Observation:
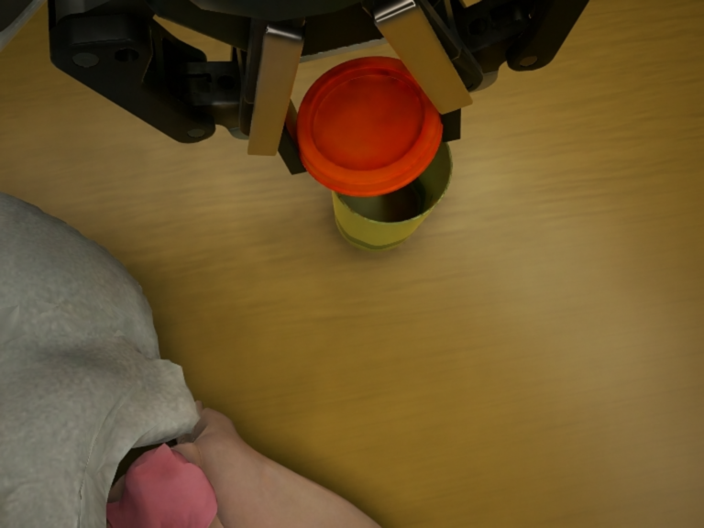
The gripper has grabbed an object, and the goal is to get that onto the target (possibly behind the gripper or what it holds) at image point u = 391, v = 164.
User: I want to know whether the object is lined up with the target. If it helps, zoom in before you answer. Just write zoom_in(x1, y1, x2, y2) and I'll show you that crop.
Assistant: zoom_in(270, 20, 570, 320)
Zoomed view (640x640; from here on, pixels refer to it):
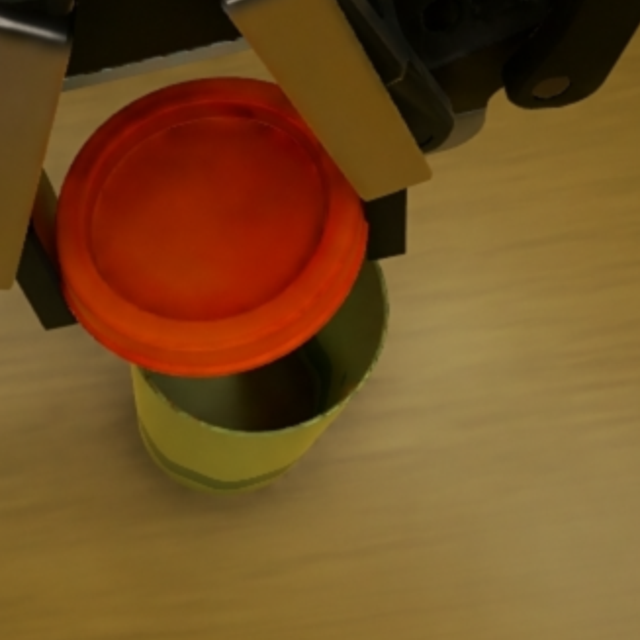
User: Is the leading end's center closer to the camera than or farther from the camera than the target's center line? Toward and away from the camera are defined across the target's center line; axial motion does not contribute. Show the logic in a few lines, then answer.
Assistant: Leading end at (212, 231), target at (257, 308)
Gap along the axis ≈ 11.5 mm
Pushed straight on, it lands at (211, 263)
Its miss has a component of 42.7 px farther from the camera
Scale that way ≈ 5.4 px/mm
Offset = 42.7 / 5.4 = 7.9 mm
Answer: Farther
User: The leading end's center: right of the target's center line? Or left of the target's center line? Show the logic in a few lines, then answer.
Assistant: Leading end at (212, 231), target at (257, 308)
Gap along the axis ≈ 11.5 mm
Pushed straight on, it lands at (211, 263)
Its miss has a component of 48.5 px left
Scale that way ≈ 5.91 px/mm
Offset = 48.5 / 5.91 = 8.2 mm
Answer: Left
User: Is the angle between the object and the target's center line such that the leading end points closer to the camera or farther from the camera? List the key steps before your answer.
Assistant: If it were straight, the object would be seen about 28° from end-on
It's seen about 32° from end-on
Its upper end leans 32 - 28 = 4° farther from the camera, so its leading end points closer to the camera
Answer: Closer
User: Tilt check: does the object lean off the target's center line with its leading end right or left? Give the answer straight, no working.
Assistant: Right
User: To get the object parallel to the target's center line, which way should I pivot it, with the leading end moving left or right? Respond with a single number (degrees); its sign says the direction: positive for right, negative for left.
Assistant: -7
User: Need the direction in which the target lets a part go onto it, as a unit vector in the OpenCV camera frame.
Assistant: [0.01, 0.29, 0.96]
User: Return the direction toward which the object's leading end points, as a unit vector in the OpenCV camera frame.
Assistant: [0.14, 0.35, 0.93]
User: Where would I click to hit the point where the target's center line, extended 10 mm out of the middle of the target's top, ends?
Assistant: (259, 282)
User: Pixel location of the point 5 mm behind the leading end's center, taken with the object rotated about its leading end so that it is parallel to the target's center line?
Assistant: (212, 216)
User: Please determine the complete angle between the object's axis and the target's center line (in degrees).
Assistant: 8
